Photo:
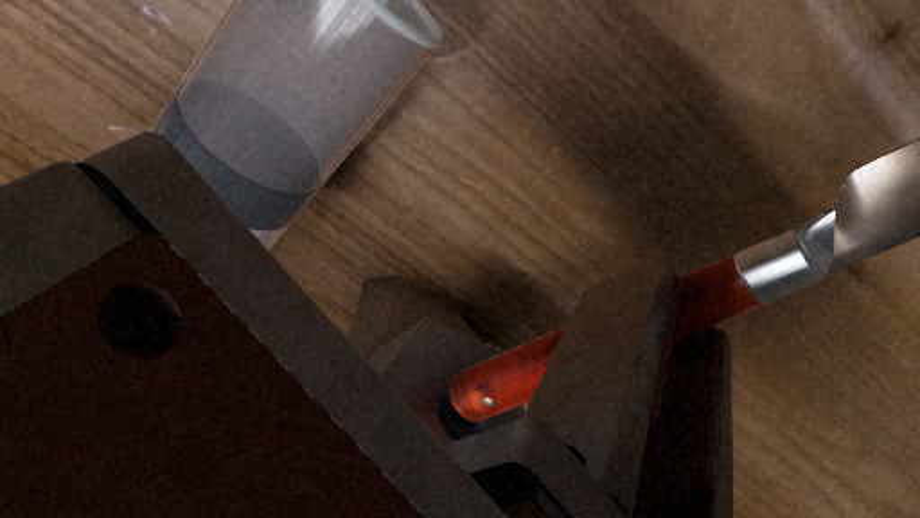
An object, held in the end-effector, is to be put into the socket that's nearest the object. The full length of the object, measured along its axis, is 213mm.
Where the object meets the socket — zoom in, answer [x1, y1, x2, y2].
[370, 338, 550, 518]
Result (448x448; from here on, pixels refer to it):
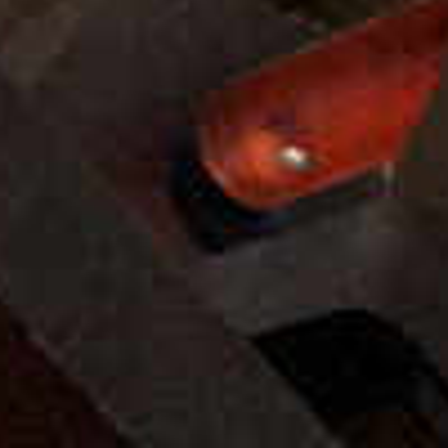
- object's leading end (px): (220, 157)
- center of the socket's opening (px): (227, 195)
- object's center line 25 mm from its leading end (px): (387, 86)
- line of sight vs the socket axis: 40.6°
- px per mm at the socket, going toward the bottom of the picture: 9.0
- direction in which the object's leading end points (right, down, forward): [-0.70, 0.43, 0.57]
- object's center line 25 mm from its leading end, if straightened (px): (367, 96)
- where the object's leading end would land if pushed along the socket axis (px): (212, 161)
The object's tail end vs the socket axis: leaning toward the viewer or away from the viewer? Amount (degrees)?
away, 8.3°
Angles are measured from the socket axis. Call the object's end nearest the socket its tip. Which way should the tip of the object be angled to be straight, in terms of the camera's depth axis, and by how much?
Away from the camera, 8.3°
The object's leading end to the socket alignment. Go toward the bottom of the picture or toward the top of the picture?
down
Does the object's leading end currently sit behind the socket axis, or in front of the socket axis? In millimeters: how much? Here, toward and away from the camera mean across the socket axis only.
0 mm
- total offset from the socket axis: 4 mm
